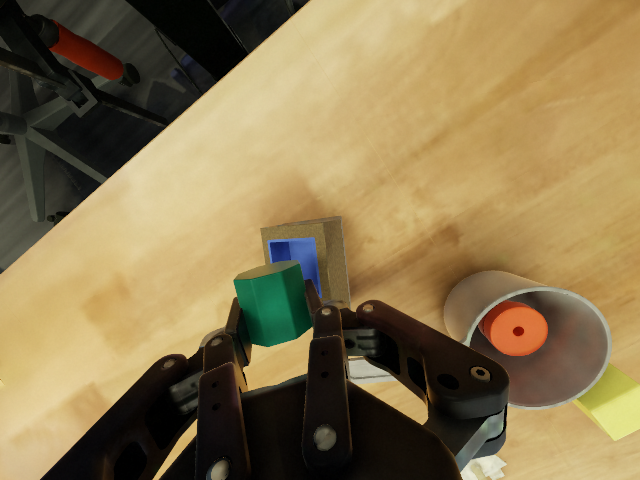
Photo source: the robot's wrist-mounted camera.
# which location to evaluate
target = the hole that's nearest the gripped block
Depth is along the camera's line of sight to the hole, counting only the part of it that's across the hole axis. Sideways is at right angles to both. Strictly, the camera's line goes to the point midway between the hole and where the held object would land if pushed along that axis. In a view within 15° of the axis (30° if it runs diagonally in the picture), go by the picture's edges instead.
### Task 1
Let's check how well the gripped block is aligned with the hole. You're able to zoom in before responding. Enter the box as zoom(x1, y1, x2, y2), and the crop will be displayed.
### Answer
zoom(240, 220, 420, 400)
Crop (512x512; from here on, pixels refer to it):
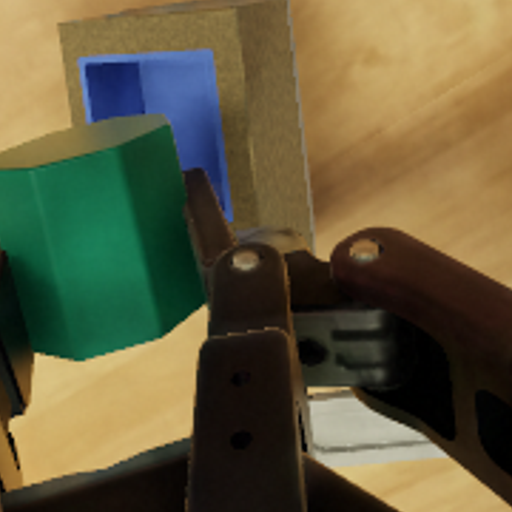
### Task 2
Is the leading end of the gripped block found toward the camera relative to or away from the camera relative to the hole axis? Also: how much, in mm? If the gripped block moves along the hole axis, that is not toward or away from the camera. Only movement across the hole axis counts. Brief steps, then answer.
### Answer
Leading end at (158, 193), hole at (151, 136)
Gap along the axis ≈ 15.9 mm
Pushed straight in, it lands at (196, 172)
Its miss has a component of 26.0 px toward the camera
Scale that way ≈ 3.11 px/mm
Offset = 26.0 / 3.11 = 8.4 mm
Answer: 8.4 mm toward
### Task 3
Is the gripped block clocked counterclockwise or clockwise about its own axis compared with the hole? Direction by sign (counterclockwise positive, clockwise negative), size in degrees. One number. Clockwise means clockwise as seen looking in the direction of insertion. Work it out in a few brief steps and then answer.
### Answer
Across its leading end, its midline runs from (139, 114) to (176, 270)
Matched to the hole, that would run from (144, 113) to (171, 269)
So it's rolled about 5° counterclockwise
Answer: 5
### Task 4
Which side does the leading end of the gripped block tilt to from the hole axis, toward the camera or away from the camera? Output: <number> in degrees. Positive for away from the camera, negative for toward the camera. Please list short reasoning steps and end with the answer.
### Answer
Leading end at (158, 193)
30 mm back along its center line: (58, 248)
If it were straight, that would be at (65, 242)
The difference has a component of 10.1 px away from the camera
At about 3.49 px/mm, that's 10.1 / 3.49 = 2.9 mm
Its back end leans asin(2.9 / 30) = 6° that way, so its leading end points toward the camera
Answer: -6
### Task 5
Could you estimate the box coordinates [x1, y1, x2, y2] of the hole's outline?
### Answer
[83, 57, 225, 214]
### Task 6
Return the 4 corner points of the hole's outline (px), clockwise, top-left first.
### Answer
(83, 63), (206, 57), (225, 214), (103, 204)
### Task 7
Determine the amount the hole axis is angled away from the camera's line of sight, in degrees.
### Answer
40
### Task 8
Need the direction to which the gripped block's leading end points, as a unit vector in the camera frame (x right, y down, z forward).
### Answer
[0.58, -0.21, 0.79]
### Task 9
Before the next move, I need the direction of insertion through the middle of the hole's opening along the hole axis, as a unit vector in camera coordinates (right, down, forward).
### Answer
[0.52, -0.16, 0.84]
